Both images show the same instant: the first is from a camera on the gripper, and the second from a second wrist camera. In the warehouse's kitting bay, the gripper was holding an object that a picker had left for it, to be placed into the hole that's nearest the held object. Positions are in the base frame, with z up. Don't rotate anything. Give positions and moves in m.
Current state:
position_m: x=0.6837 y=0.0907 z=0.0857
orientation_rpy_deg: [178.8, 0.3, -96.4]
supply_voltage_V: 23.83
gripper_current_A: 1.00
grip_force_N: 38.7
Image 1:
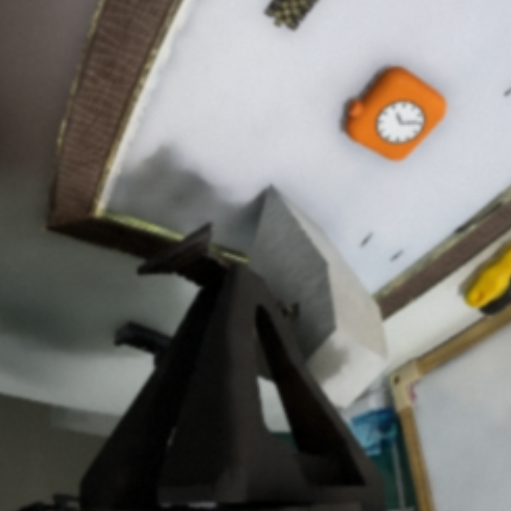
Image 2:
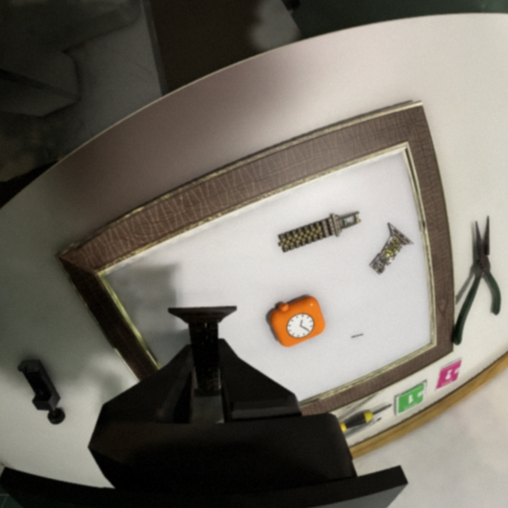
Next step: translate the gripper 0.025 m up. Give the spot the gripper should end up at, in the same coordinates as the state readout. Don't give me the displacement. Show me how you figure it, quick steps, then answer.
Now at x=0.6837 y=0.0907 z=0.0857
Move by x=0.0000 y=0.0000 z=0.0250
x: 0.6837 + 0.0000 = 0.6837
y: 0.0907 + 0.0000 = 0.0907
z: 0.0857 + 0.0250 = 0.1107
Answer: x=0.6837 y=0.0907 z=0.1107
